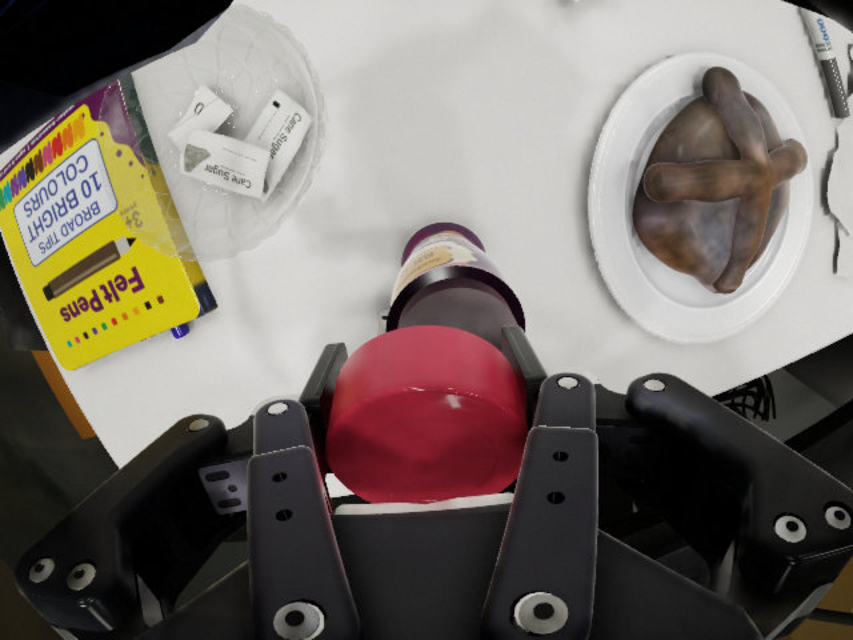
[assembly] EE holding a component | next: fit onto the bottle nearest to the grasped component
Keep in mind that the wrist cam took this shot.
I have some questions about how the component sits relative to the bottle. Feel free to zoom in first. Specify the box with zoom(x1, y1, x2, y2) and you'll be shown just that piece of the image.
zoom(350, 260, 660, 570)
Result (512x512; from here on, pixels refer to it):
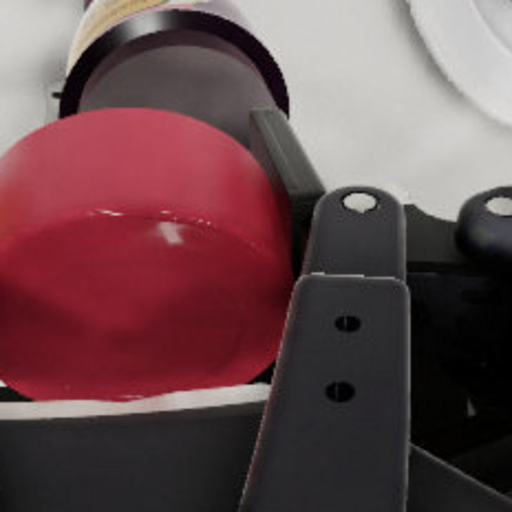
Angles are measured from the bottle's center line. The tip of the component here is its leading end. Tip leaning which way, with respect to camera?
Toward the camera.
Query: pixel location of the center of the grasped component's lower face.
(125,230)
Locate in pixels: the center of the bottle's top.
(179,145)
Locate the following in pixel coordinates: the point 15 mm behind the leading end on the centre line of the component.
(127,299)
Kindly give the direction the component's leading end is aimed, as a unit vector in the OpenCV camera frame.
[-0.02, -0.55, 0.83]
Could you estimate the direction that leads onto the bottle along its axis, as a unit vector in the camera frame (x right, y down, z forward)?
[-0.01, -0.38, 0.92]
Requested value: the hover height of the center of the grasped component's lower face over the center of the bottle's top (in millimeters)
29.6
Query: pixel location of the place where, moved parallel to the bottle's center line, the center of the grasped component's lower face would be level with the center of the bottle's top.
(124,149)
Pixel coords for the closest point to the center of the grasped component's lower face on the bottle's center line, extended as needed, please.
(192,224)
